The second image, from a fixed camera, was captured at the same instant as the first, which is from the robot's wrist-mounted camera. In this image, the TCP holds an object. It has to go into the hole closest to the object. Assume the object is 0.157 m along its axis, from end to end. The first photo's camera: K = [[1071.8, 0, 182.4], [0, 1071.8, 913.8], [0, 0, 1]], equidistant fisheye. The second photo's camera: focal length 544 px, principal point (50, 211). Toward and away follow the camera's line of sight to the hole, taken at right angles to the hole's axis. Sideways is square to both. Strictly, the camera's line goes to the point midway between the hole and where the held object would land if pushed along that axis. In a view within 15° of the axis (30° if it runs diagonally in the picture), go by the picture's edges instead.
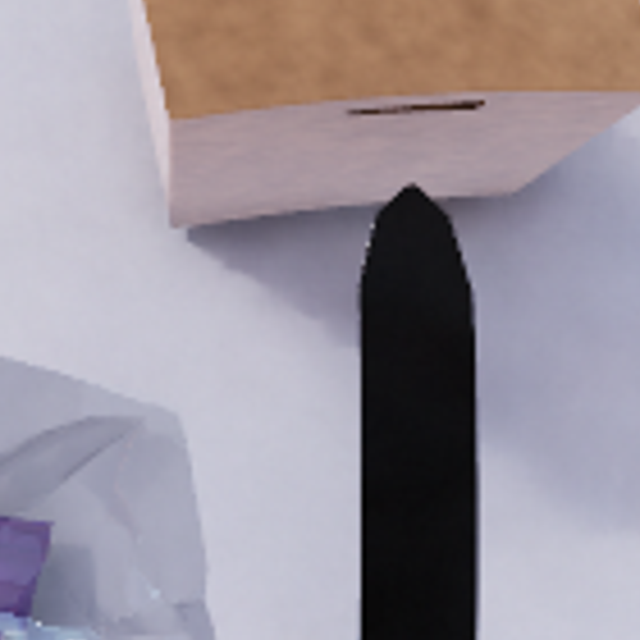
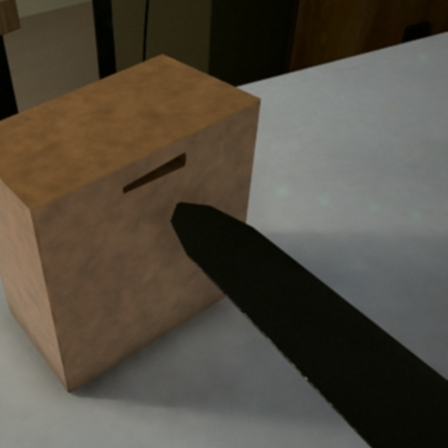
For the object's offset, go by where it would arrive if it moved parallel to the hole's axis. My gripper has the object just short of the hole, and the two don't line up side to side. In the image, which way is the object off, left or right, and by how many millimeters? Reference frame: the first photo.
Left, 2.3 mm

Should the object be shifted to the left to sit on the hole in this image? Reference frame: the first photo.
No

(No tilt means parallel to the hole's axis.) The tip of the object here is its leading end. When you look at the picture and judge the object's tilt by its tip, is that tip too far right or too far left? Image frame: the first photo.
The tip is too far right.

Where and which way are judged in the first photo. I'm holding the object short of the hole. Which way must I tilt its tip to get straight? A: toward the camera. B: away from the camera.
A

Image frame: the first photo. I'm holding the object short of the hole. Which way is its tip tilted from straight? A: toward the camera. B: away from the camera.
B
